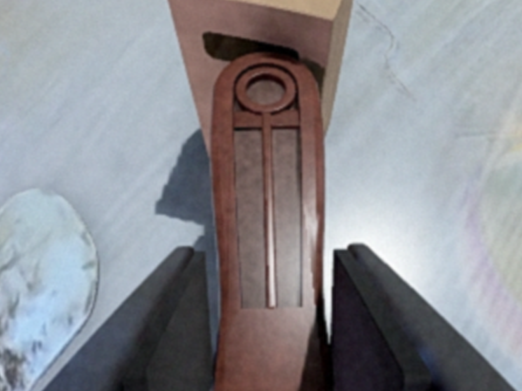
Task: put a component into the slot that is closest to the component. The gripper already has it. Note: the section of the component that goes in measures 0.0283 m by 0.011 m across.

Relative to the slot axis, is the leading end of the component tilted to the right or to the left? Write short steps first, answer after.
Leading end at (264, 60)
50 mm back along its center line: (268, 220)
If it were straight, that would be at (198, 211)
The difference has a component of 66.5 px to the right
At about 4.2 px/mm, that's 66.5 / 4.2 = 15.8 mm
Its rear end leans asin(15.8 / 50) = 18° that way, so its leading end points to the left
Answer: Left

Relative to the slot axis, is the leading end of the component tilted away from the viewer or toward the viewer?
Away

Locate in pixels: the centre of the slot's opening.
(250, 53)

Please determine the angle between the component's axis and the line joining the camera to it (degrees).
47

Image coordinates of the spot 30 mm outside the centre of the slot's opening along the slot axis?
(211, 133)

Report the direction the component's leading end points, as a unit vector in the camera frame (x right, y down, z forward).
[-0.02, -0.97, 0.23]

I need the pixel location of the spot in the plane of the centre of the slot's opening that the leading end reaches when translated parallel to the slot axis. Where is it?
(266, 57)

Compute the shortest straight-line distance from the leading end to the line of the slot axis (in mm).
5.0
